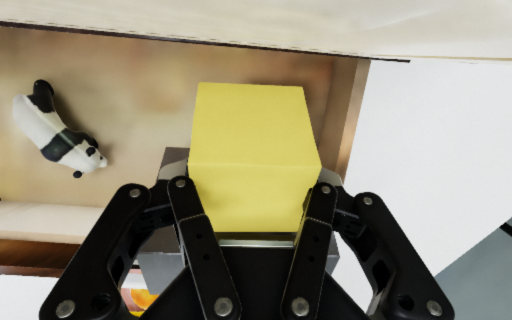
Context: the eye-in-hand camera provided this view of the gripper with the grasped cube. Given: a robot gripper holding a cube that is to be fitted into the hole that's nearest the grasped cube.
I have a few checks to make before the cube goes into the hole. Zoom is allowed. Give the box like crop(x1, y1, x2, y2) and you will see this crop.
crop(130, 50, 350, 270)
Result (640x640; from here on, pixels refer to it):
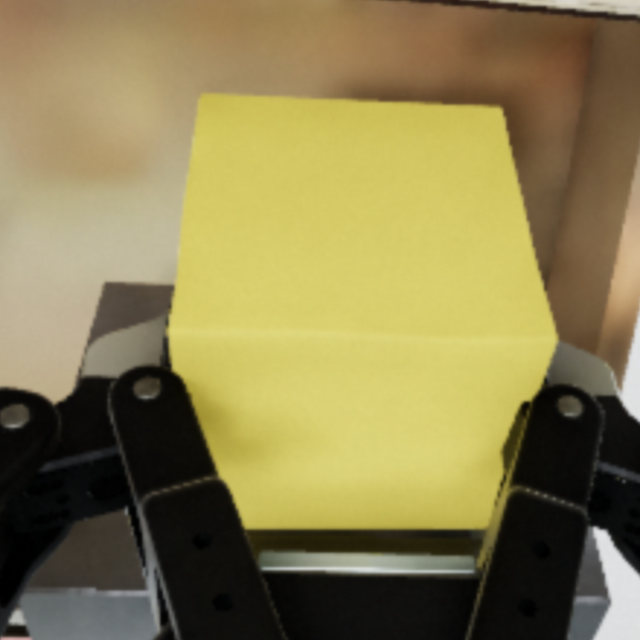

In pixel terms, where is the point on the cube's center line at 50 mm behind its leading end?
(354,245)

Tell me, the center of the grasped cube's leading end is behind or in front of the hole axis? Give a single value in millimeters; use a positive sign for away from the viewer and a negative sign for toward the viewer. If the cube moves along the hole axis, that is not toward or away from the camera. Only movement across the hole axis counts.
-0.4

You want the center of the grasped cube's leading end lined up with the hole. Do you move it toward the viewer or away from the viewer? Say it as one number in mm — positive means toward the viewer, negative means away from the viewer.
-0.4

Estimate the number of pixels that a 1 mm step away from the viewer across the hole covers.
3.4

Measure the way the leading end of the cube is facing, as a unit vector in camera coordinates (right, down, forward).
[-0.08, 0.66, 0.74]

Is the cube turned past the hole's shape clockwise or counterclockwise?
counterclockwise

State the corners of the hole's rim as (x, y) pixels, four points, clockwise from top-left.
(223,316), (469,325), (502,539), (194,533)

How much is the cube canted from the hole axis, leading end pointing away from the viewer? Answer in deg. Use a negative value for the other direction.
5

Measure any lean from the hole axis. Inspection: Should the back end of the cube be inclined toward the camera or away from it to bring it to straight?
The back end should be inclined 5° away from the camera.

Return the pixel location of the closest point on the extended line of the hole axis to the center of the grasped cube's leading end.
(349,408)

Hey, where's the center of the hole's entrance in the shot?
(348,416)

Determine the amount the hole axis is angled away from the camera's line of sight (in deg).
41°

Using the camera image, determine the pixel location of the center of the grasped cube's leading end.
(338,408)

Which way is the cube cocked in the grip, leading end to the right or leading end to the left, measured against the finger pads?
right

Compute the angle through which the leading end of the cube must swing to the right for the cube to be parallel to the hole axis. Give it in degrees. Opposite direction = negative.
1

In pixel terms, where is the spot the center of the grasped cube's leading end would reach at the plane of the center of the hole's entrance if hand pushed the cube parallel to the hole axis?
(337,417)
